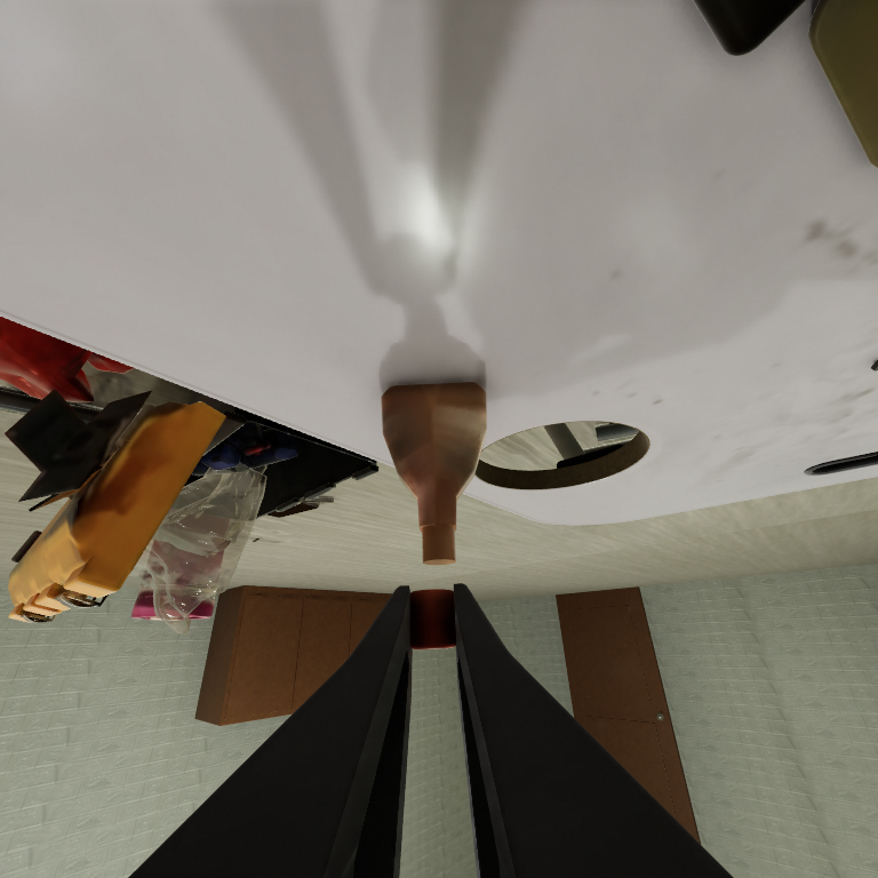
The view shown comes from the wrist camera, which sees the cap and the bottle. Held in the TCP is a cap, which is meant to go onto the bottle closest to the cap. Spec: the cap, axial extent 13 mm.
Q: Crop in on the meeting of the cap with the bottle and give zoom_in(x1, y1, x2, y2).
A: zoom_in(350, 530, 510, 690)
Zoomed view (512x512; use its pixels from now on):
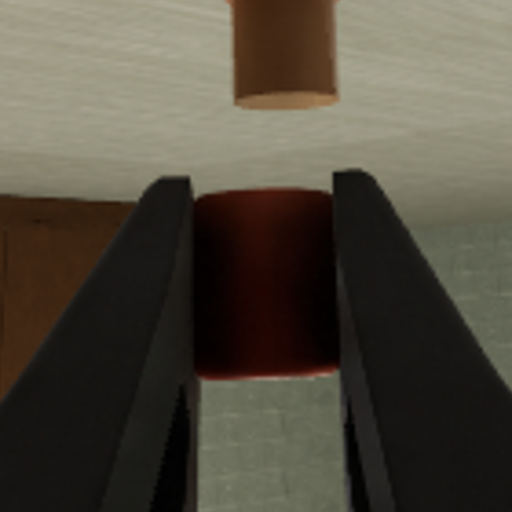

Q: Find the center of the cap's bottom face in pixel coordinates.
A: [262, 194]

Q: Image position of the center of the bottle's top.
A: [286, 102]

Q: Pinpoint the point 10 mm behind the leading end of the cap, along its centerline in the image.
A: [266, 329]

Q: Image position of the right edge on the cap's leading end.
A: [339, 192]

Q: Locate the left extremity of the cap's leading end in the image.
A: [186, 197]

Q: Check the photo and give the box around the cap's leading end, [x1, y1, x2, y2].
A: [186, 185, 338, 203]

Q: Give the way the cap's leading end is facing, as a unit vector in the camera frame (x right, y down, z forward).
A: [-0.04, -0.89, 0.45]

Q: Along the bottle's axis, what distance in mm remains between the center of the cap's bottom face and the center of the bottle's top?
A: 8 mm

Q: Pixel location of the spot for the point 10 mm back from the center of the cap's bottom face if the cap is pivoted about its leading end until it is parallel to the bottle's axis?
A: [266, 329]

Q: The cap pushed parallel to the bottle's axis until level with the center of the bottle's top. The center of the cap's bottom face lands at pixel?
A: [260, 99]

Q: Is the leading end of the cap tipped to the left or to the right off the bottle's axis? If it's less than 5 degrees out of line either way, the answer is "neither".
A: neither

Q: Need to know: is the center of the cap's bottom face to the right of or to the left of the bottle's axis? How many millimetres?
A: 2 mm left

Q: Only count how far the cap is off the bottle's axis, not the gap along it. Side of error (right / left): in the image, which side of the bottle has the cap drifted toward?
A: Left
